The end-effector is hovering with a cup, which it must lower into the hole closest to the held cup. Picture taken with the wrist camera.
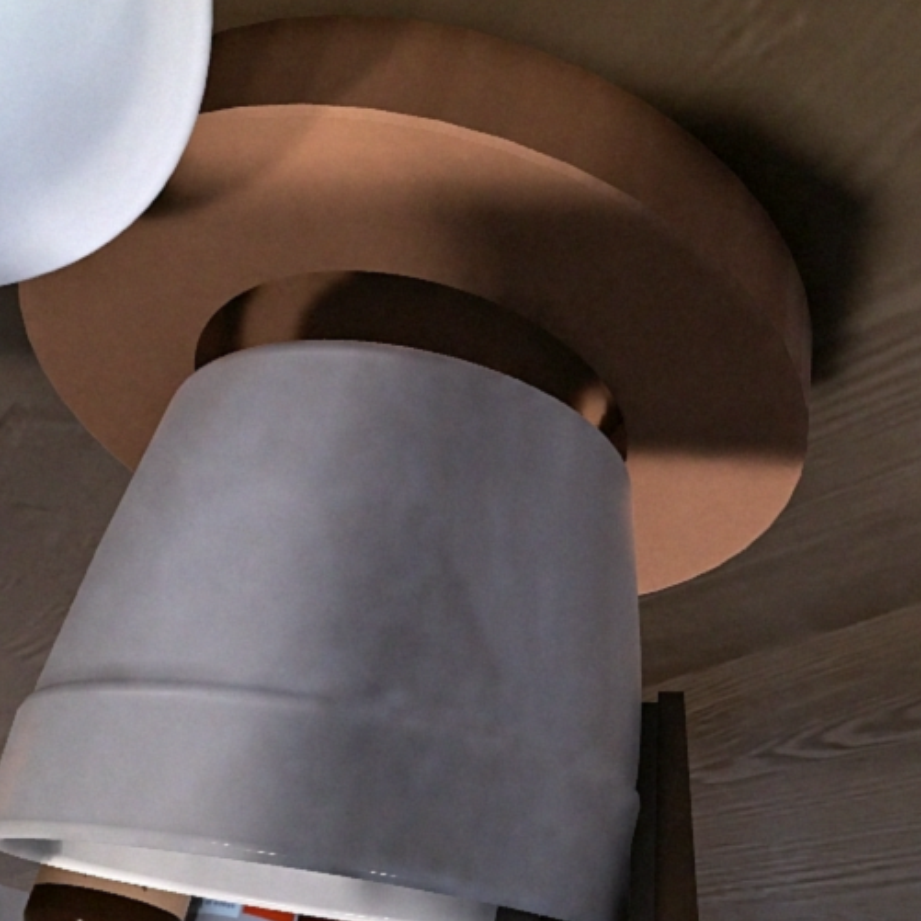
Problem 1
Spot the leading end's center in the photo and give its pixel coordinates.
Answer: (406, 453)

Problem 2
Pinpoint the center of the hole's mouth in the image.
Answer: (410, 424)

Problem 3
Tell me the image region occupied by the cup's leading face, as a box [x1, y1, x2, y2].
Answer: [180, 331, 628, 540]

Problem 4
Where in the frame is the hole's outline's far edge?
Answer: (382, 525)

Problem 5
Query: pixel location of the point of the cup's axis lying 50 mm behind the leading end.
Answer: (339, 777)

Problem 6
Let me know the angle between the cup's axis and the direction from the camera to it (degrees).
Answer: 65°

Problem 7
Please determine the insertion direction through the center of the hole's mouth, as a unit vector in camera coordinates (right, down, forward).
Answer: [0.16, -0.82, 0.55]

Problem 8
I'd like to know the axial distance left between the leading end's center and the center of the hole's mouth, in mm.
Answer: 18 mm

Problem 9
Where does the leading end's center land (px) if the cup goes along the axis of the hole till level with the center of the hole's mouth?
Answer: (430, 364)

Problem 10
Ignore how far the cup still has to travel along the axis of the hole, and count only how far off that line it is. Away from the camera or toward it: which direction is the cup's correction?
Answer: Away from the camera.

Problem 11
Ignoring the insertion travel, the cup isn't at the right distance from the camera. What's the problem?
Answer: It's too close to the camera.

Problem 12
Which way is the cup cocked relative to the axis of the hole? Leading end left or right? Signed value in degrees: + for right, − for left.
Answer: -4

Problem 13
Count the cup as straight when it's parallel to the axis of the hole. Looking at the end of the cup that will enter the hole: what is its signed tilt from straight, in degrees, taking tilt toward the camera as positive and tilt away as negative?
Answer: 8°

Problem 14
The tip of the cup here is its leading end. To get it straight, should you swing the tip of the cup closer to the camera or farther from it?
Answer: farther

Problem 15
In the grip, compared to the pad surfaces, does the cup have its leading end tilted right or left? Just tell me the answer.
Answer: right
